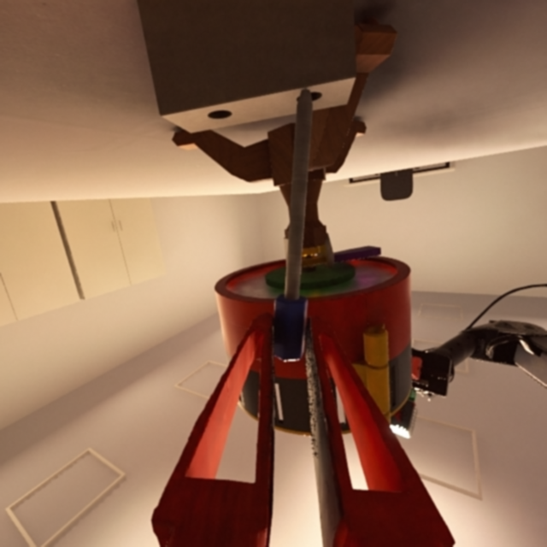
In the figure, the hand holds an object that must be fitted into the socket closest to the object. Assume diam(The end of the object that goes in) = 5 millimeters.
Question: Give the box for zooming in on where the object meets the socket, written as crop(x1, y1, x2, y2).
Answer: crop(230, 50, 380, 200)
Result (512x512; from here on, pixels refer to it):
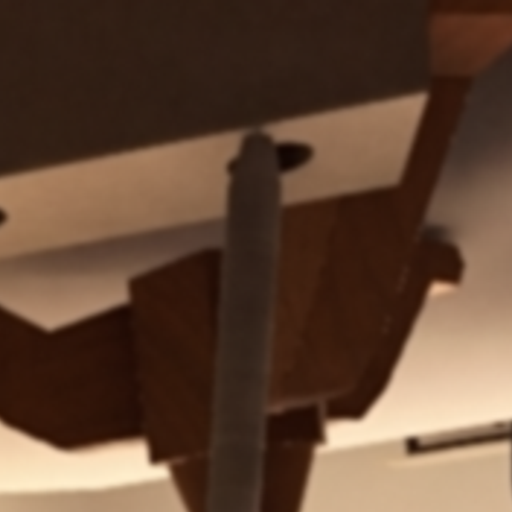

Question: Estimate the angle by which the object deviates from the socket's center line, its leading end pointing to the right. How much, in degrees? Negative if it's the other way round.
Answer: 9.7

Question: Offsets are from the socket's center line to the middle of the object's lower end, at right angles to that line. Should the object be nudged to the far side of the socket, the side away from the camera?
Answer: Yes

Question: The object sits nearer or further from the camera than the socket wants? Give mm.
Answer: Nearer, 9.3 mm.

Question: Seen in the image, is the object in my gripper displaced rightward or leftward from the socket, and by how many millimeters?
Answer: Leftward, 0.9 mm

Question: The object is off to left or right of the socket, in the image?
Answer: Left

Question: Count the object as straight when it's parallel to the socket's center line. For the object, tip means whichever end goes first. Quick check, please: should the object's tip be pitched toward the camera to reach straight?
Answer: Yes

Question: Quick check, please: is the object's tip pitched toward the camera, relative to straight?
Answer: No
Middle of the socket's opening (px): [269, 161]
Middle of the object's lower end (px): [258, 139]
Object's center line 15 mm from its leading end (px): [245, 320]
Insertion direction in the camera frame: [-0.12, -0.97, -0.23]
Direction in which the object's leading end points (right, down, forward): [0.05, -0.98, -0.21]
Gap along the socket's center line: 1.2 mm
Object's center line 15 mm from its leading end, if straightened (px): [273, 319]
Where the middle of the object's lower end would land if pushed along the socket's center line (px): [256, 124]
